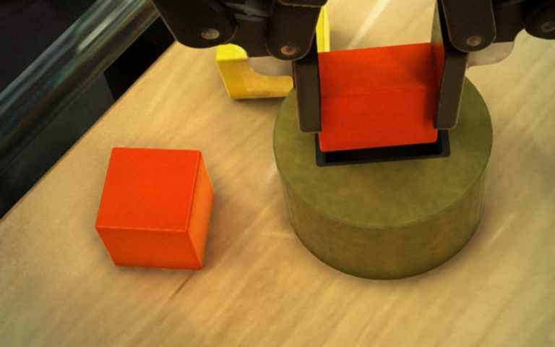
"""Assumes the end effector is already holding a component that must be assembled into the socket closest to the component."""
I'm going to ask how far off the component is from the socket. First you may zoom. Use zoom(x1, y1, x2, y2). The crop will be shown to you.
zoom(260, 20, 490, 250)
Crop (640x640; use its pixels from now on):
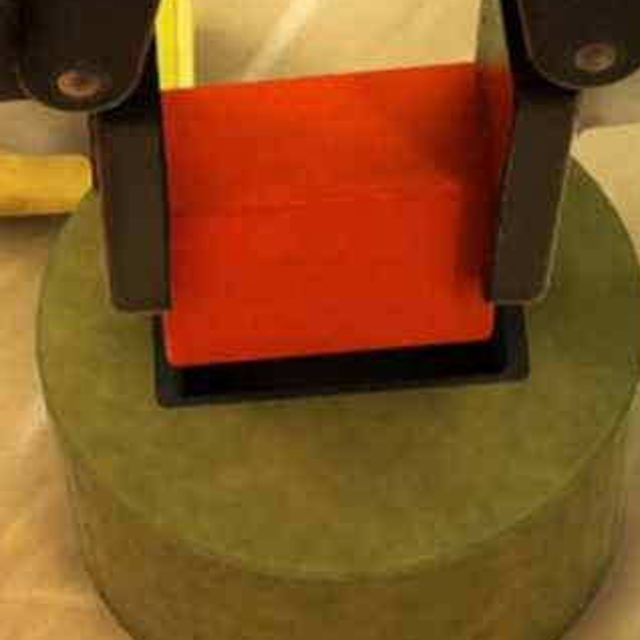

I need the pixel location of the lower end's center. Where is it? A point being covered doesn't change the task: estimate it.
(324, 287)

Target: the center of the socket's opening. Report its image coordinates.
(337, 310)

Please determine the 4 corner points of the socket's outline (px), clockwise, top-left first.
(169, 251), (493, 224), (511, 372), (176, 398)

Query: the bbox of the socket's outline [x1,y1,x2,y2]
[169, 224, 511, 398]

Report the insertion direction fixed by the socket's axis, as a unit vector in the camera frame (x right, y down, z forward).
[0.12, 0.53, 0.84]

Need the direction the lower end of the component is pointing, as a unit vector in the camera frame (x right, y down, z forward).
[0.09, 0.51, 0.85]

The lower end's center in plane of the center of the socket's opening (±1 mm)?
no

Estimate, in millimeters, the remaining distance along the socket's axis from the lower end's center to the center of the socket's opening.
8 mm

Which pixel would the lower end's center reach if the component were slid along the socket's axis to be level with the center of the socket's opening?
(326, 326)

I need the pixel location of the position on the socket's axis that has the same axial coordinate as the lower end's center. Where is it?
(335, 271)

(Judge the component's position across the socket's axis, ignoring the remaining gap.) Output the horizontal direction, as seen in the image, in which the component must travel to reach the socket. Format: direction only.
right

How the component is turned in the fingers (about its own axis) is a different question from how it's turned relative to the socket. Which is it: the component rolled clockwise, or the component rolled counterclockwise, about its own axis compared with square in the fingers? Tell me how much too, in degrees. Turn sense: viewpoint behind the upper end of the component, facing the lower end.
2 deg counterclockwise

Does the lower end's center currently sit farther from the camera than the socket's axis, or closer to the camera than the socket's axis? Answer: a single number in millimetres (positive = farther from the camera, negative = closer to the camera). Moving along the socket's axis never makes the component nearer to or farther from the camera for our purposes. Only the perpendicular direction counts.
-2

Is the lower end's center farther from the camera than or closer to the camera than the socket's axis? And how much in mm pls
2 mm closer

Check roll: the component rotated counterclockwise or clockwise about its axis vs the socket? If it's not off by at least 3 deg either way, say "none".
none

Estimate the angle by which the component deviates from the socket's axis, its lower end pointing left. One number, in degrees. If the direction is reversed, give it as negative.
+1

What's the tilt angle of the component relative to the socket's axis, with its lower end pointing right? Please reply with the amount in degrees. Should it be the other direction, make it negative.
-1

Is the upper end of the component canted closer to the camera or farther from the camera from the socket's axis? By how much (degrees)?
1 deg closer
